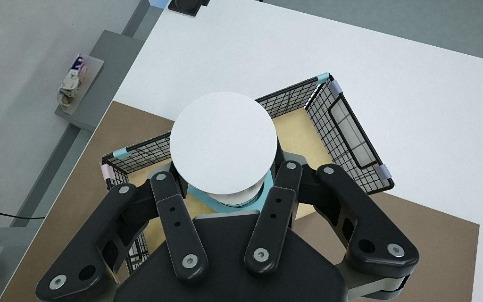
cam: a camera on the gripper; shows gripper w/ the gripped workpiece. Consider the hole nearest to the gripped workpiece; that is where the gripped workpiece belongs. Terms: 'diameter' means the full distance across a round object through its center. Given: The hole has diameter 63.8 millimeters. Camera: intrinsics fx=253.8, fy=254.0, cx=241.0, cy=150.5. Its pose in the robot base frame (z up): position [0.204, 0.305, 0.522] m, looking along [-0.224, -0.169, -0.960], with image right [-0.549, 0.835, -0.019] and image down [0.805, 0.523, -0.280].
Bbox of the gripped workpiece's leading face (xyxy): [210, 157, 260, 207]
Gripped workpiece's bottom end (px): [235, 181]
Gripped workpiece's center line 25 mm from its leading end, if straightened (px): [234, 177]
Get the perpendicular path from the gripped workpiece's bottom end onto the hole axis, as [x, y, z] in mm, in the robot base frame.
[-3.2, 2.5, 0.0]
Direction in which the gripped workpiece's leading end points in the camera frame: [0.01, 0.24, 0.97]
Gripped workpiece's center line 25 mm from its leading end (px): [234, 178]
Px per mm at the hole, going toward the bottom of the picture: 0.8
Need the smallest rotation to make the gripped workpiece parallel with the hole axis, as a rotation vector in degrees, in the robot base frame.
[2, -2, 0]
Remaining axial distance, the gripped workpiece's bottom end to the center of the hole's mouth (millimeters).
Hard to tell when looking along the axis: about 0 to 30 mm. A side view would help.
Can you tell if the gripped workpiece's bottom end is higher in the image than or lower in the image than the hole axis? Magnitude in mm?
1.3 mm lower
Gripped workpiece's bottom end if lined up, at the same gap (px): [238, 180]
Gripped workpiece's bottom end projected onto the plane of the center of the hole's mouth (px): [235, 182]
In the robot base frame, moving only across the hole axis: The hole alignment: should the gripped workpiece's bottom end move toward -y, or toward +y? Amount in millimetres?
2.5 mm +y
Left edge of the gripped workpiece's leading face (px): [210, 181]
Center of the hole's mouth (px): [238, 181]
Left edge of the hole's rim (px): [213, 182]
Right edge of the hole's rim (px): [264, 181]
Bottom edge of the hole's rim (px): [238, 207]
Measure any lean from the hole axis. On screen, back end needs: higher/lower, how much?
Higher, 2°
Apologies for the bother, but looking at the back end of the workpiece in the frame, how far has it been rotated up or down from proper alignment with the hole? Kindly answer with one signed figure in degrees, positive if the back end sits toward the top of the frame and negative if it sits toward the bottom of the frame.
-2°
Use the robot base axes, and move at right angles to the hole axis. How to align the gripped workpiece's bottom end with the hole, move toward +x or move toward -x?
-x
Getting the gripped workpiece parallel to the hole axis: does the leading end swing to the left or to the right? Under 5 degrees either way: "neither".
neither
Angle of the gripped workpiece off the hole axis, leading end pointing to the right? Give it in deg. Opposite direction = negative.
0
